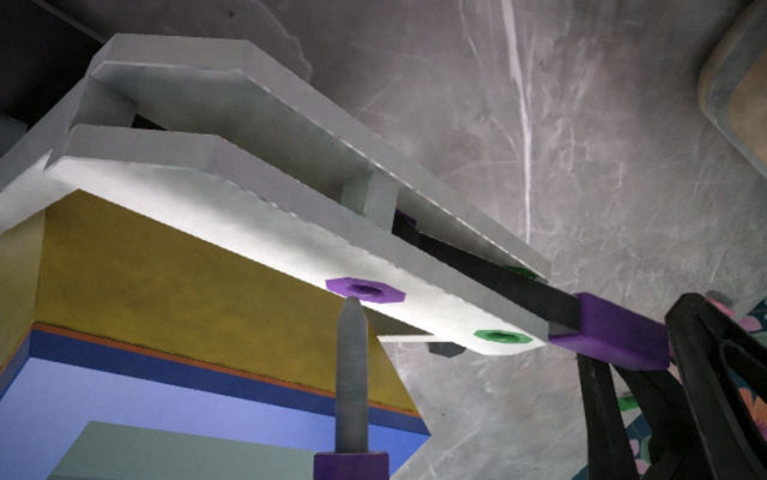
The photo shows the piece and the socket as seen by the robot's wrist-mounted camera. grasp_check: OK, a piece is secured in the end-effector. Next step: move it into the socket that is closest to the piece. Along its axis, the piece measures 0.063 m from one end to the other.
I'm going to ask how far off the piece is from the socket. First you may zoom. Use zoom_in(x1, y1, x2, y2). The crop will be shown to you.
zoom_in(170, 180, 450, 460)
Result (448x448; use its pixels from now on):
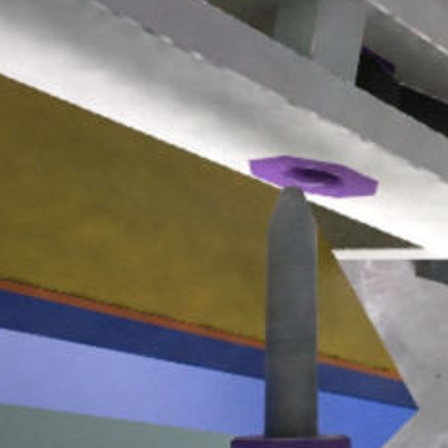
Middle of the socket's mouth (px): [313, 178]
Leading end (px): [292, 187]
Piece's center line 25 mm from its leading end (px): [291, 406]
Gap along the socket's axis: 3.7 mm
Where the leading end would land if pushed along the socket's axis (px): [297, 158]
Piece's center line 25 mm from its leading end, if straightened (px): [252, 403]
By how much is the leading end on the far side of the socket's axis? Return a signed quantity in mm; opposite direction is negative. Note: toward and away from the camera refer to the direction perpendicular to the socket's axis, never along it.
-8.0
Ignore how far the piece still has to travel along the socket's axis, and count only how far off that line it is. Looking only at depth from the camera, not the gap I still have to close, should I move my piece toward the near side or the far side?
Toward the far side.
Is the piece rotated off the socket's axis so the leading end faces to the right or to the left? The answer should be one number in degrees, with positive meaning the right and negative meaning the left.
-10
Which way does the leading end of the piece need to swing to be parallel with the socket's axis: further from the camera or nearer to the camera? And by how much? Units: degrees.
Further, 1 deg
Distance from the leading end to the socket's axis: 8.4 mm
